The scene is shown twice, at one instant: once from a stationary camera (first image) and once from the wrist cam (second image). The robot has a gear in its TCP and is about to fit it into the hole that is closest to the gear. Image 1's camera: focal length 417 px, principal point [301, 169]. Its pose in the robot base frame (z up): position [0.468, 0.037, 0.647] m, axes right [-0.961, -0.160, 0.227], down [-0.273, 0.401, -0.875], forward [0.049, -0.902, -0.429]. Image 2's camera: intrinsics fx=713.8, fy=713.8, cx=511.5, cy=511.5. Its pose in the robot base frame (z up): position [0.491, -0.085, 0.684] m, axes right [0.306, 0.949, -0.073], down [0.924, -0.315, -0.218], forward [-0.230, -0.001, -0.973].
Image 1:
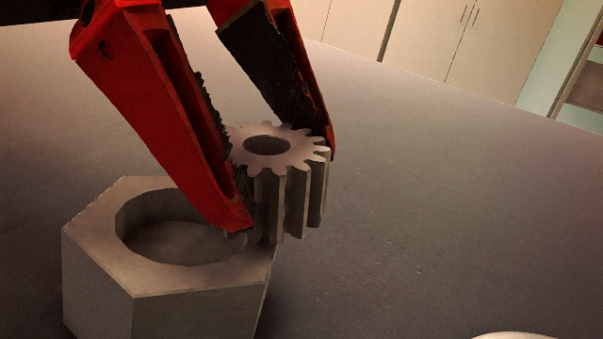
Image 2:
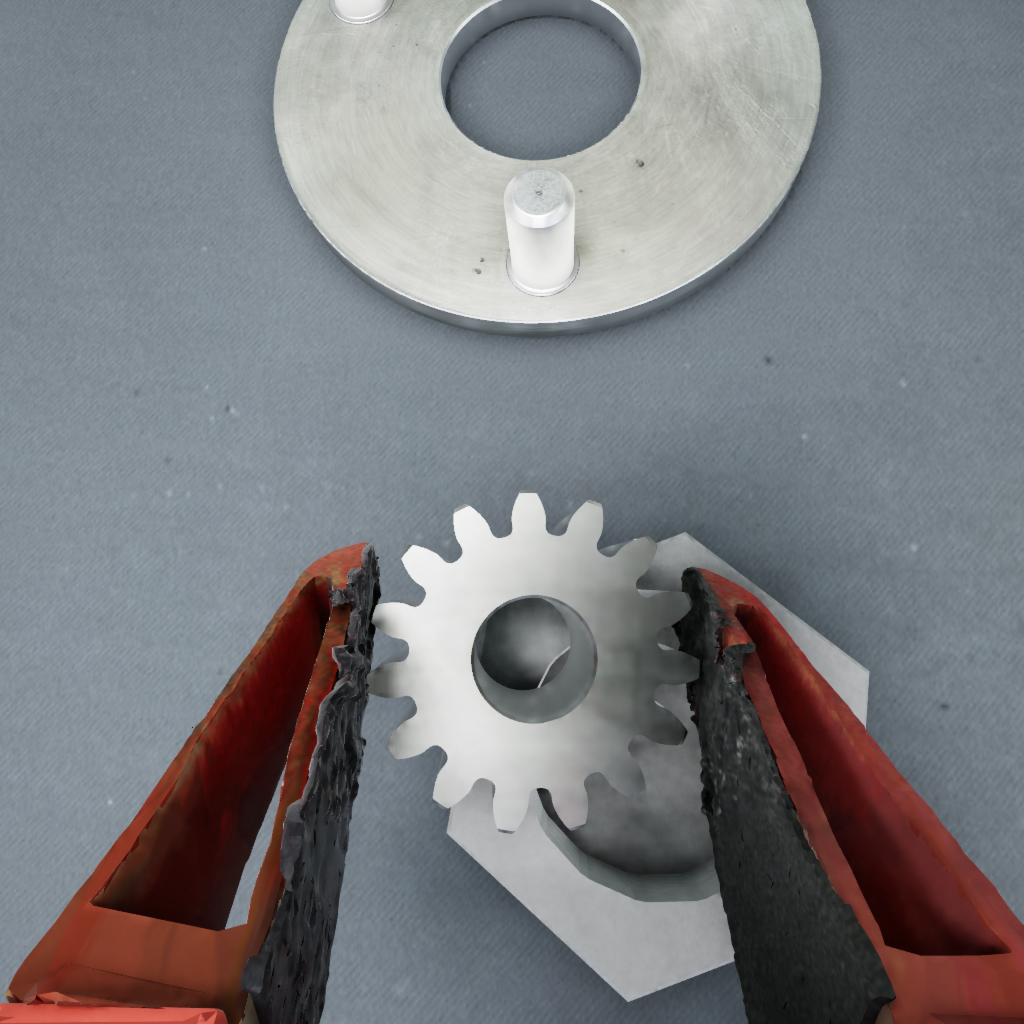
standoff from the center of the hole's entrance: 4 mm
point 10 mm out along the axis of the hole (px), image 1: [189, 196]
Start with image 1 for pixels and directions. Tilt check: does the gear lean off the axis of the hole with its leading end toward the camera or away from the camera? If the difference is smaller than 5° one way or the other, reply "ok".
ok
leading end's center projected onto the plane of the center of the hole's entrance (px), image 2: [524, 642]
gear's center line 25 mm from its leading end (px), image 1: [266, 145]
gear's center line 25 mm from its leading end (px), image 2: [534, 658]
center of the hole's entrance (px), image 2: [659, 752]
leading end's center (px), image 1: [264, 208]
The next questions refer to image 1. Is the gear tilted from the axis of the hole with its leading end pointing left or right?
right
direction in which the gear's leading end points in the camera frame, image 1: [-0.07, 0.88, 0.48]
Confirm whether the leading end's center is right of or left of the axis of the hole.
right
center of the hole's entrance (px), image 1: [185, 221]
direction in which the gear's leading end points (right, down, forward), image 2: [-0.04, 0.10, 0.99]
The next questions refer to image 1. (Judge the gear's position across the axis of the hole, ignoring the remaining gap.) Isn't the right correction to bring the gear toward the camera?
Yes
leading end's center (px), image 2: [523, 641]
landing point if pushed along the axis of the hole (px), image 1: [262, 218]
